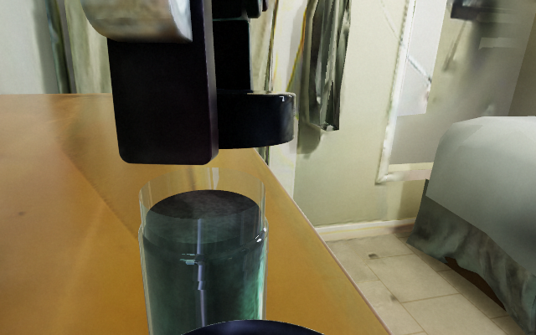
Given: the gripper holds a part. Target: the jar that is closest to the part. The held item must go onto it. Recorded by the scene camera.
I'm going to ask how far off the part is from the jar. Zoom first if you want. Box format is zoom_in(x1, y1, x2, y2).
zoom_in(110, 30, 360, 280)
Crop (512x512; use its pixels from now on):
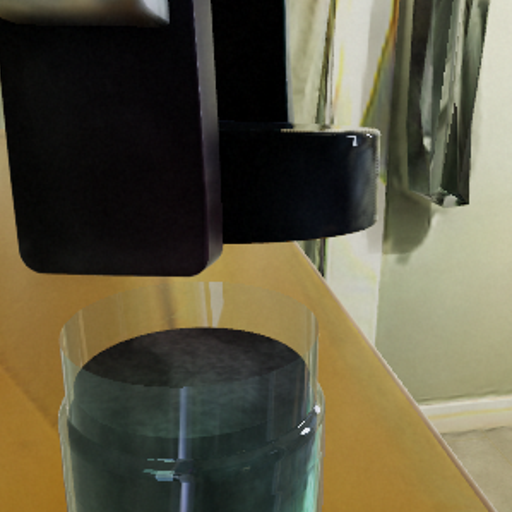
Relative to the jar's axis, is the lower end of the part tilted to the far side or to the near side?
near side
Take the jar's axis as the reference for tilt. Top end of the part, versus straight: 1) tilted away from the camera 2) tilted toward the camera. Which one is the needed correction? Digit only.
2
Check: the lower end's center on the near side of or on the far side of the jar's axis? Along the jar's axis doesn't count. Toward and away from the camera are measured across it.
near side
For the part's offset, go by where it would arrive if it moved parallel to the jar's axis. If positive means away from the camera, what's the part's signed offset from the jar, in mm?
-1.6 mm
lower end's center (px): (223, 216)
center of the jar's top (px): (194, 374)
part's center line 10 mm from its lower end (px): (223, 146)
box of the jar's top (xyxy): [72, 327, 309, 437]
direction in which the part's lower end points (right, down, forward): [-0.03, 0.97, 0.23]
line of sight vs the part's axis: 81.4°
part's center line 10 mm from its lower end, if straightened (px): (222, 147)
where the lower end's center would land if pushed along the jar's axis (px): (226, 377)
